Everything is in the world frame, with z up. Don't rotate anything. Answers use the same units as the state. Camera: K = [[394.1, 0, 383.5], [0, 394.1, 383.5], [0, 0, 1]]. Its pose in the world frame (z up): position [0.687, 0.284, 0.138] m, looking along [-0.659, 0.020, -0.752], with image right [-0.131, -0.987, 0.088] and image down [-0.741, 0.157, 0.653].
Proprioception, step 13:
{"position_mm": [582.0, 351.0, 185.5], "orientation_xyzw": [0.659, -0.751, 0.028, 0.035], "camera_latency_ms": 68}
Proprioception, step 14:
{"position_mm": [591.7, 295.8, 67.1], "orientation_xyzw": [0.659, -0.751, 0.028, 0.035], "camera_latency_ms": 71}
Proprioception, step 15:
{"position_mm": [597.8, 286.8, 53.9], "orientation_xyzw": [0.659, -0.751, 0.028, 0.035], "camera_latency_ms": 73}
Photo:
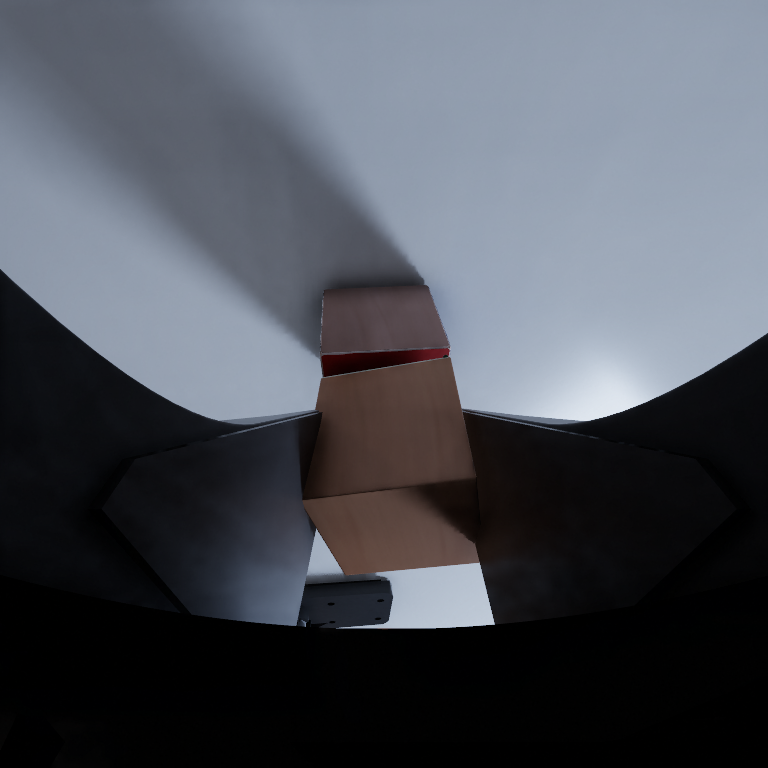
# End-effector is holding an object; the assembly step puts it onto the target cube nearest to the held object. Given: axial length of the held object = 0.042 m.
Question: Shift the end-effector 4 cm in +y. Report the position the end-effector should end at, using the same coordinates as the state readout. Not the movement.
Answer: [597.8, 326.8, 53.9]
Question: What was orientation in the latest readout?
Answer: [0.659, -0.751, 0.028, 0.035]
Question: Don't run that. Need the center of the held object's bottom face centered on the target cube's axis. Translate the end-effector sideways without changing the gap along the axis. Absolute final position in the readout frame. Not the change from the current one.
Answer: [597.7, 289.5, 53.9]
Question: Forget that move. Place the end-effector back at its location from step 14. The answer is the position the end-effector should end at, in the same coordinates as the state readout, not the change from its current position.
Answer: [591.7, 295.8, 67.1]
